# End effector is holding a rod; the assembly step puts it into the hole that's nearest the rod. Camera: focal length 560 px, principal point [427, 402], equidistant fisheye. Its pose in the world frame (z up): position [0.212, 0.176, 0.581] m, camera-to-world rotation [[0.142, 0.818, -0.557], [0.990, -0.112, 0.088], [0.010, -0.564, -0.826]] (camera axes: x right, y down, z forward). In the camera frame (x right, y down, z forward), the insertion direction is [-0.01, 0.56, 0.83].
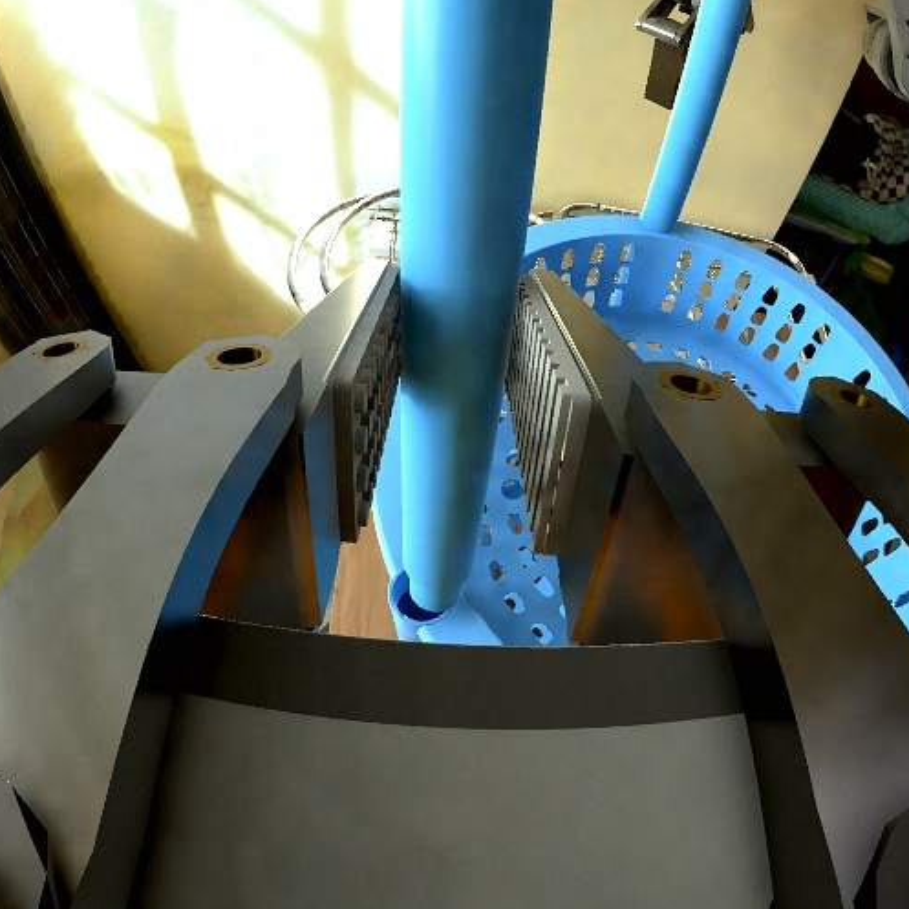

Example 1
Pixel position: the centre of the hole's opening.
[422, 592]
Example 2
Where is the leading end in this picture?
[436, 589]
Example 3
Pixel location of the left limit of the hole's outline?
[392, 592]
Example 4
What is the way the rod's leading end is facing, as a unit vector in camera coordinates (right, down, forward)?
[-0.03, 0.74, 0.67]
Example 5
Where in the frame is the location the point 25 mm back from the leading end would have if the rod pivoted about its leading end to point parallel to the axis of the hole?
[438, 566]
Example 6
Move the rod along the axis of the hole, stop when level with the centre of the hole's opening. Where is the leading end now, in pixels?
[436, 592]
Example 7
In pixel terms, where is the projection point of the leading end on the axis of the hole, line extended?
[422, 589]
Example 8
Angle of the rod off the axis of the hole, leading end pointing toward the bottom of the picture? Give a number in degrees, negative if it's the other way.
13
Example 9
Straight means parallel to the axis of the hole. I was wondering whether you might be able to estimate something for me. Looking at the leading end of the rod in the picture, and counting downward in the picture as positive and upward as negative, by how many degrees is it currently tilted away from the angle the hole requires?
+13°
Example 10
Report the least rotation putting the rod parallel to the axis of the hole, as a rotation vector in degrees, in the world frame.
[3, 13, 0]
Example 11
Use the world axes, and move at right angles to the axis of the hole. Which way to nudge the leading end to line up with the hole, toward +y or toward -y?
-y
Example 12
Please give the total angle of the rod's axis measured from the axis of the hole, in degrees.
13°
